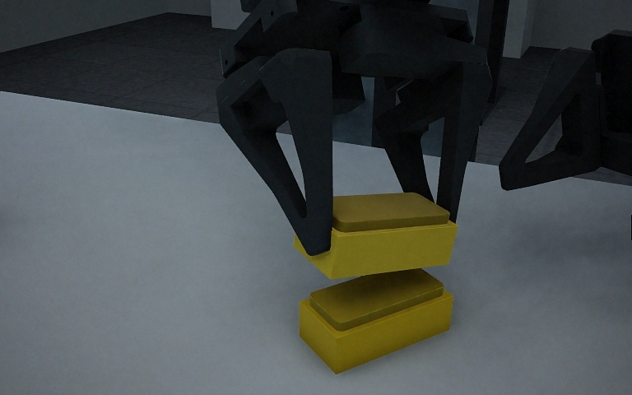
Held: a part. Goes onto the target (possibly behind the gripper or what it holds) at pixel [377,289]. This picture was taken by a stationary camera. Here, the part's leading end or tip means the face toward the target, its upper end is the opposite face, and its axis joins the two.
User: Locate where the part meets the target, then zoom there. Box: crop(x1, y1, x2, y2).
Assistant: crop(250, 125, 520, 395)
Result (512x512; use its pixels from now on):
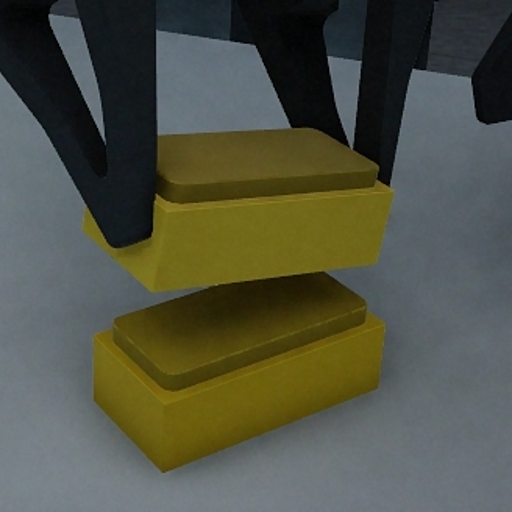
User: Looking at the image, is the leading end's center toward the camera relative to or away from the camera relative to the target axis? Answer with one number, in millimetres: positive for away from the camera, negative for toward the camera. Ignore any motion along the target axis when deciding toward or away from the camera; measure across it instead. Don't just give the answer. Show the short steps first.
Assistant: Leading end at (231, 247), target at (241, 311)
Gap along the axis ≈ 16.3 mm
Pushed straight on, it lands at (228, 306)
Its miss has a component of 3.8 px away from the camera
Scale that way ≈ 2.25 px/mm
Offset = 3.8 / 2.25 = 1.7 mm
Final answer: 1.7
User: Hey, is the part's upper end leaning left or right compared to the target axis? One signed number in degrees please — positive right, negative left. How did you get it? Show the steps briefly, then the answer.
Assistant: Leading end at (231, 247)
20 mm back along its center line: (247, 168)
If it were straight, that would be at (235, 170)
The difference has a component of 12.2 px right
At about 4.41 px/mm, that's 12.2 / 4.41 = 2.8 mm
Its upper end leans asin(2.8 / 20) = 8° that way, so its leading end points left
Final answer: 8
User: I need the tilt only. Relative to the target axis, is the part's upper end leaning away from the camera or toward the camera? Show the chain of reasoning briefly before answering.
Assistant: Leading end at (231, 247)
20 mm back along its center line: (247, 168)
If it were straight, that would be at (235, 170)
The difference has a component of 3.7 px away from the camera
At about 1.92 px/mm, that's 3.7 / 1.92 = 1.9 mm
Its upper end leans asin(1.9 / 20) = 5° that way, so its leading end points toward the camera
Final answer: away
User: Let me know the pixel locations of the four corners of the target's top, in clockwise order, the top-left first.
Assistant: (105, 318), (304, 255), (375, 304), (168, 377)
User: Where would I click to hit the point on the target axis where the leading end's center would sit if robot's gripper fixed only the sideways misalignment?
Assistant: (245, 251)
